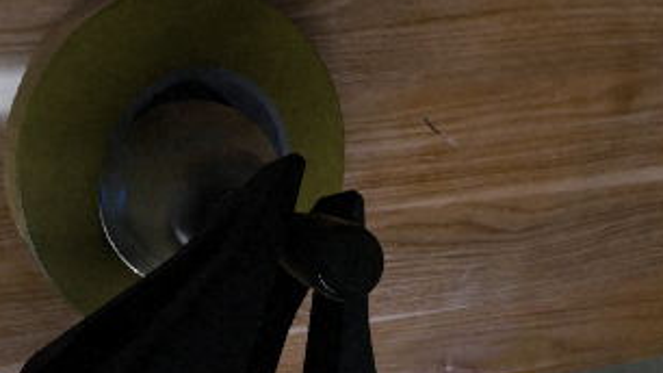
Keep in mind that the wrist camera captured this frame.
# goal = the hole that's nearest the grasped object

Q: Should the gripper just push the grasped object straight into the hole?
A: Not yet. Tilt the grasped object's back end 15° away from the camera, pivoting on its leading end. Move the grasped object 10.6 mm up in the image and 7.3 mm away from the camera. Then guide it straight in.
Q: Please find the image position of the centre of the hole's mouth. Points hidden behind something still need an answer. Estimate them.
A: [205, 172]
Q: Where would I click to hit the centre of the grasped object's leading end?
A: [193, 195]
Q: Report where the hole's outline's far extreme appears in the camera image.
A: [276, 199]
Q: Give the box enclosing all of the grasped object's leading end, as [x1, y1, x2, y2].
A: [98, 99, 283, 287]
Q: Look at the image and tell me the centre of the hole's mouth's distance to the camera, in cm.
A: 22.5 cm
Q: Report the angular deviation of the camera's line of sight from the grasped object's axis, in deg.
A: 14°
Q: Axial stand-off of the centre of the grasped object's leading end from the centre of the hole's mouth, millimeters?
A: 10.2 mm
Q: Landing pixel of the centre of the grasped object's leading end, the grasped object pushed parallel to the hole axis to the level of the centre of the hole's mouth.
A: [183, 190]
